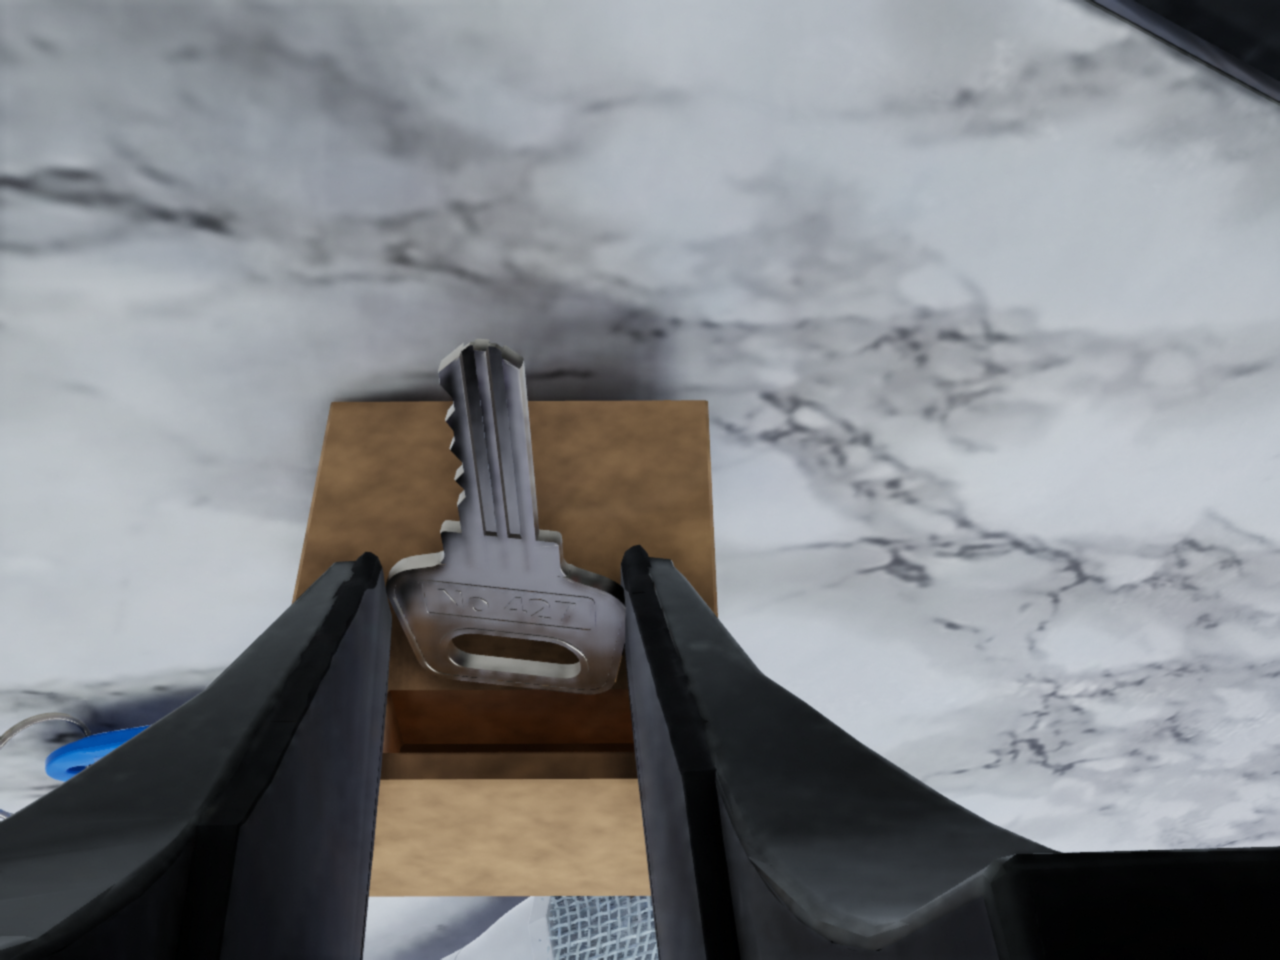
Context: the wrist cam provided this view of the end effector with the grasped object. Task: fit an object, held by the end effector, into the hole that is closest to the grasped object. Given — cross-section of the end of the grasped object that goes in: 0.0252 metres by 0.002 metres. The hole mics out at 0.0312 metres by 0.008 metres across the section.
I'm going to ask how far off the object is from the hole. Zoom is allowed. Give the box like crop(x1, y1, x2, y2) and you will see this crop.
crop(200, 270, 780, 850)
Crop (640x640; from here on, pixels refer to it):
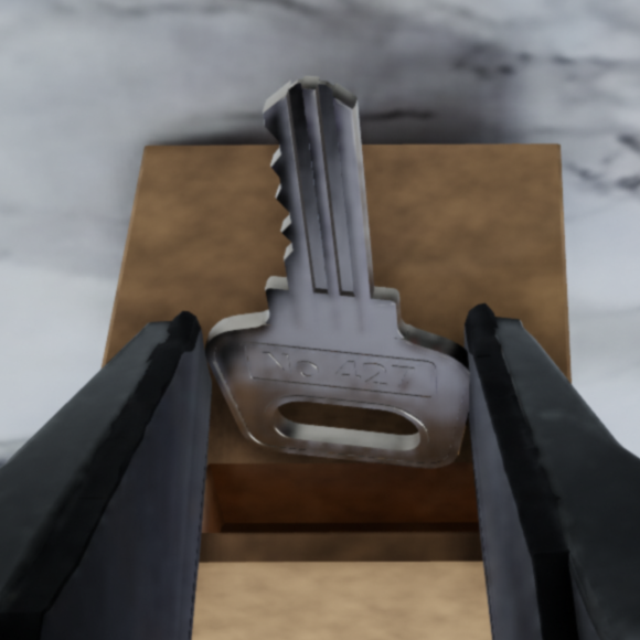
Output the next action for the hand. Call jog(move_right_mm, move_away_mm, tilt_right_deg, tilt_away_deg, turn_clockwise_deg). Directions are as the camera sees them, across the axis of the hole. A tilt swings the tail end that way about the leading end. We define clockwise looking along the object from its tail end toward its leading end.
jog(-0.4, -4.0, 0, -1, -8)
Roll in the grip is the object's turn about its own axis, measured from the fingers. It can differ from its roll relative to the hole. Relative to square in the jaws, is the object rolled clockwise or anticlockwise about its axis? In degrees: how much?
clockwise, 11.1°
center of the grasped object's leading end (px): (352, 453)
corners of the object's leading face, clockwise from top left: (254, 433), (454, 456), (451, 473), (249, 450)
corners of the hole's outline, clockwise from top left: (204, 463), (506, 462), (507, 531), (195, 532)
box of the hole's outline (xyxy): [195, 462, 507, 532]
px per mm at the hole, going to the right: 9.9
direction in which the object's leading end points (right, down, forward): [0.00, 0.67, 0.75]
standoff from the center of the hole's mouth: 1.9 mm
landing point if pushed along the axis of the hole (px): (353, 463)
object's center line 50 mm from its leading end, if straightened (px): (306, 106)
